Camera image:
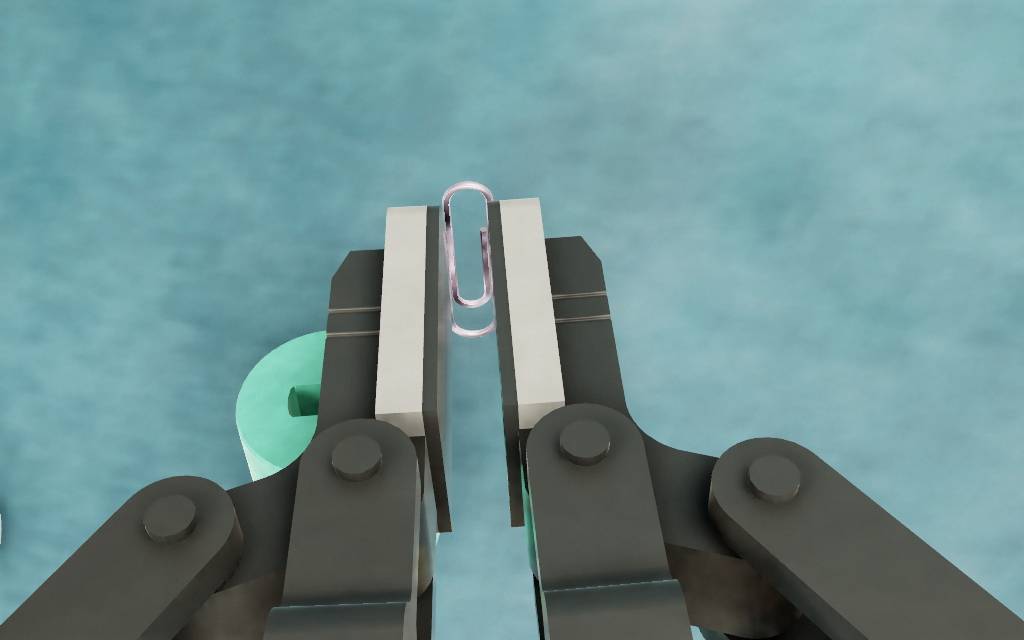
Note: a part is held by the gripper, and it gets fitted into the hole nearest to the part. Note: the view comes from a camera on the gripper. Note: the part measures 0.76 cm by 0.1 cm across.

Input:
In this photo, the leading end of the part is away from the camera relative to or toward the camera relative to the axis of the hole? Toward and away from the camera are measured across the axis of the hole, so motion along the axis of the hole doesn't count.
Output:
Away
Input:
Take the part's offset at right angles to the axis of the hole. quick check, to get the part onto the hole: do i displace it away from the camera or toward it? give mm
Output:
toward the camera, 3 mm
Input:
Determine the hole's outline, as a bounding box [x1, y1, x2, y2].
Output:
[286, 379, 374, 417]
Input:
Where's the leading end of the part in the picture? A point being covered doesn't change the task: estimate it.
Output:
(475, 336)
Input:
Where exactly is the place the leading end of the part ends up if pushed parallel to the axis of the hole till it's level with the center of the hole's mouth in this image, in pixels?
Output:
(476, 361)
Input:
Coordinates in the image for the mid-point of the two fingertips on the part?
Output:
(469, 291)
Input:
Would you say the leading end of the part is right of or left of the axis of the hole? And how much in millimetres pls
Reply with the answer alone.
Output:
22 mm right
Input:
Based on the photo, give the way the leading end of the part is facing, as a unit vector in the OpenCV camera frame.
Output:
[0.04, 0.68, 0.73]
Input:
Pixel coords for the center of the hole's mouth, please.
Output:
(331, 398)
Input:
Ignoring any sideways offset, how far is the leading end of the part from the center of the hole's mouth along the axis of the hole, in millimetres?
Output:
5 mm
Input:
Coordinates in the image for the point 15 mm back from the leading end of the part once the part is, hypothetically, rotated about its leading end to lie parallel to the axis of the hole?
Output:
(470, 261)
